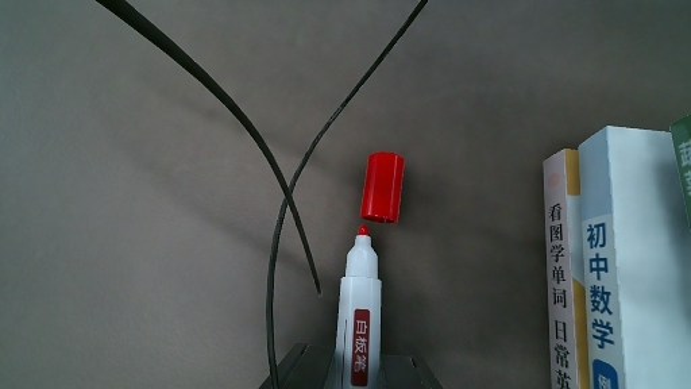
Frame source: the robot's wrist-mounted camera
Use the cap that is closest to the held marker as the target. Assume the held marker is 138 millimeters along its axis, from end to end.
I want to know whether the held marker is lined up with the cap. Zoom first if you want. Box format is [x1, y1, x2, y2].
[300, 150, 440, 290]
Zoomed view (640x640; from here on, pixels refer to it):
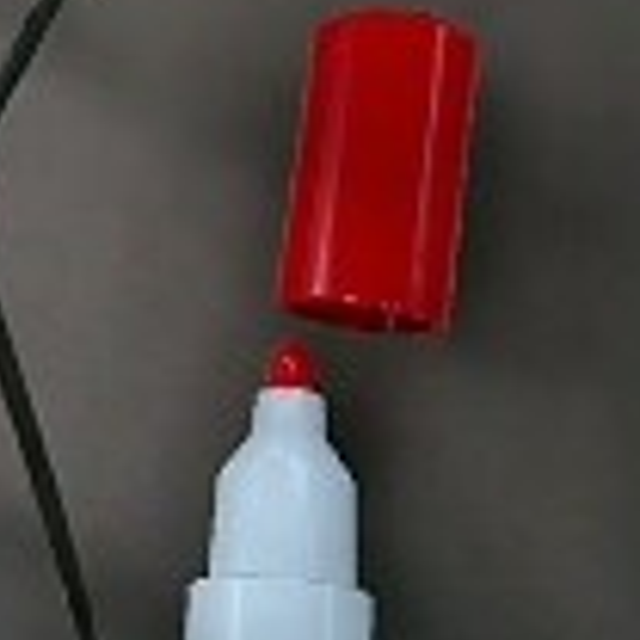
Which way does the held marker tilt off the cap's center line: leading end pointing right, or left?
left
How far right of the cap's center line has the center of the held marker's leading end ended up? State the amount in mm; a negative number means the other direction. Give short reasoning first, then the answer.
Leading end at x=292, y=339, cap at x=360, y=318
Gap along the axis ≈ 2.5 mm
Pushed straight in, it lands at x=296, y=315
Its miss has a component of 63.9 px left
Scale that way ≈ 10.24 px/mm
Offset = 63.9 / 10.24 = 6.2 mm
=> -6.2
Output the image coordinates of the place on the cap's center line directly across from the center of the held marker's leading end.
x=357, y=343
